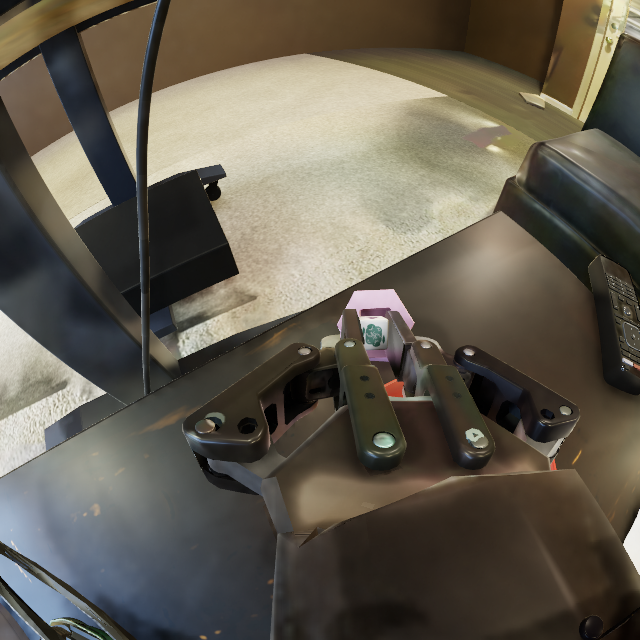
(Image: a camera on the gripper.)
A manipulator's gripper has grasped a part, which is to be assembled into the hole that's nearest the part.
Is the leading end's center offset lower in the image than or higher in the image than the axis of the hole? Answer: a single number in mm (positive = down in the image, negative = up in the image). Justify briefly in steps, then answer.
Leading end at [368, 330], hole at [375, 324]
Gap along the axis ≈ 4.9 mm
Pushed straight in, it lands at [368, 329]
Its miss has a component of 5.7 px down in the image
Scale that way ≈ 1.74 px/mm
Offset = 5.7 / 1.74 = 3.3 mm
So: 3.3

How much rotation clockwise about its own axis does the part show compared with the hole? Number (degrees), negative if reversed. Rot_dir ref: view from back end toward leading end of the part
3

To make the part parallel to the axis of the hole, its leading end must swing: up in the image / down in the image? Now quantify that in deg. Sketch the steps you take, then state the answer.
Leading end at [368, 330]
10 mm back along its center line: [371, 333]
If it were straight, that would be at [367, 331]
The difference has a component of 2.0 px down in the image
At about 1.88 px/mm, that's 2.0 / 1.88 = 1.1 mm
Its back end leans asin(1.1 / 10) = 6° that way, so its leading end points up in the image
So: Down, 6°

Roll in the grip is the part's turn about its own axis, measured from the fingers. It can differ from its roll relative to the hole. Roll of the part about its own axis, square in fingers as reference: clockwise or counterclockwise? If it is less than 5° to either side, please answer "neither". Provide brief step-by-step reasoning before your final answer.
Across its leading end, its midline runs from [354, 330] to [382, 330]
Square in the fingers, that would run from [354, 329] to [382, 330]
So it's rolled about 2° counterclockwise
So: neither

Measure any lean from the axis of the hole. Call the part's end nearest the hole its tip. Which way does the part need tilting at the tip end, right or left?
Right

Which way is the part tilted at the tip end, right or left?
Left
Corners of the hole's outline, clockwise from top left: [358, 308], [390, 307], [391, 339], [360, 340]
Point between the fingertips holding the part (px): [369, 326]
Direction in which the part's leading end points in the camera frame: [-0.01, -0.13, 0.99]
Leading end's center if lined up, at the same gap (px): [374, 324]
